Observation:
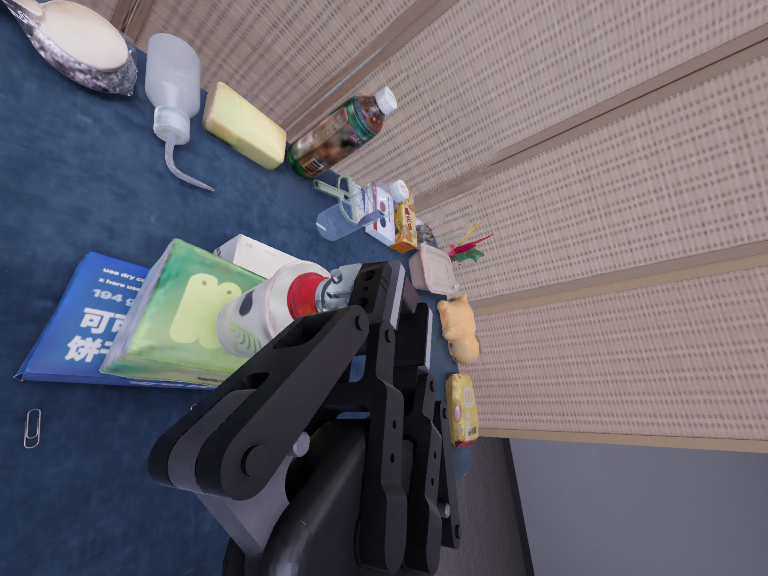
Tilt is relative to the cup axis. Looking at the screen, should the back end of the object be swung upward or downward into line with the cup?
upward
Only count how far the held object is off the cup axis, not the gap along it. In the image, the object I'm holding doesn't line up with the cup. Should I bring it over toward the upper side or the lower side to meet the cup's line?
lower
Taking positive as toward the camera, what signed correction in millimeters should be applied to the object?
-9.6 mm
